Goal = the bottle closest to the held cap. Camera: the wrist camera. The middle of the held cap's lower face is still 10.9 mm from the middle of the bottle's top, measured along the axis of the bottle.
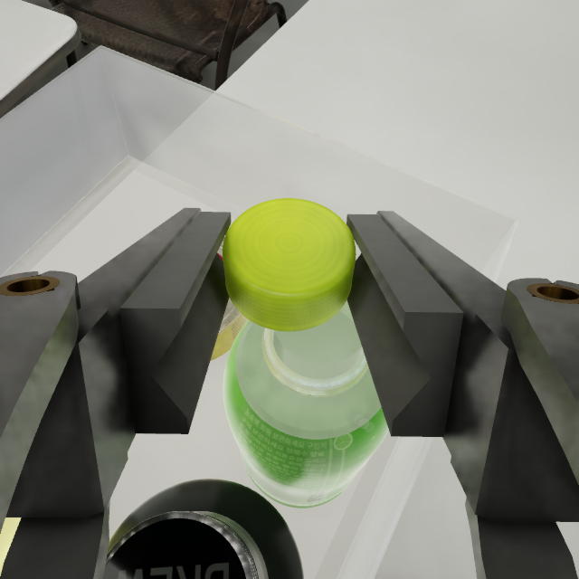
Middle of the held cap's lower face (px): (288, 277)
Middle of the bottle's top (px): (321, 316)
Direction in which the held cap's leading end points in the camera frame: [-0.01, 0.57, 0.82]
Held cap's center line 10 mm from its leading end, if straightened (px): (289, 254)
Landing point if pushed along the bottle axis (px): (288, 298)

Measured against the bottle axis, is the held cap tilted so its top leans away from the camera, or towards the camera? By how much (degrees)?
5° away

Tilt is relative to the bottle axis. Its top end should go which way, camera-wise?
Toward the camera.

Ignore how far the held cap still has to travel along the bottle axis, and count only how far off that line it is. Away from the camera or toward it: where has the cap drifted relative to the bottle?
Away from it

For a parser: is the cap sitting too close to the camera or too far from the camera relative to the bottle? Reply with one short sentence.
It is too far from the camera.
